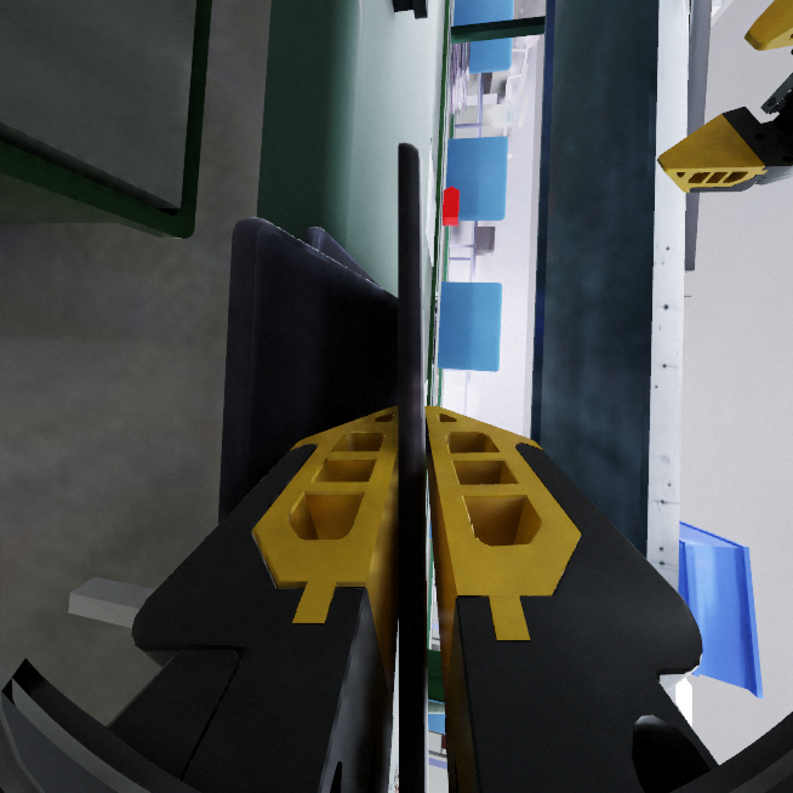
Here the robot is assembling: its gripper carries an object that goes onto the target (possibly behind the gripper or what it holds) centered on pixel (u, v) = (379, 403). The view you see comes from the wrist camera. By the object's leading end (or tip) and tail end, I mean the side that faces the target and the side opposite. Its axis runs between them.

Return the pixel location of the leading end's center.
(410, 386)

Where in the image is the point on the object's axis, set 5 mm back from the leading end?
(417, 386)

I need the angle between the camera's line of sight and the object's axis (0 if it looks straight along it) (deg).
89 degrees

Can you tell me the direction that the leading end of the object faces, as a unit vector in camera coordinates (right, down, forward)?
[-1.00, 0.01, 0.01]

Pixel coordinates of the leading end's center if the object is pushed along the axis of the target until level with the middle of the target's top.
(380, 384)

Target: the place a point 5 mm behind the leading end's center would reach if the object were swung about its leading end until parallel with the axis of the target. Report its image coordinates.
(417, 386)

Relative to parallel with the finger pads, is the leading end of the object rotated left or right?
left

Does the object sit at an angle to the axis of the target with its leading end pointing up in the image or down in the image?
down

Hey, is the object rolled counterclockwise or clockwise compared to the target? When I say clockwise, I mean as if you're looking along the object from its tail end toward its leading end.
clockwise

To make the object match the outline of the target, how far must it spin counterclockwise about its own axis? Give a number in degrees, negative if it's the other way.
5

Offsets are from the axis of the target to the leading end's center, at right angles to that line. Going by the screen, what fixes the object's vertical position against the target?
Bring it lower

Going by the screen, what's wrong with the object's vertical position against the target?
It's high

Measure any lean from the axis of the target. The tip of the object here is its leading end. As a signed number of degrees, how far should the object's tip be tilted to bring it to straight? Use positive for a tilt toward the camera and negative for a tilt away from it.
-7°

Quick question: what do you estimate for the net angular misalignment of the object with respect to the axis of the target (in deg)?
8 degrees

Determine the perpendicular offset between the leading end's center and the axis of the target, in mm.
12.6 mm
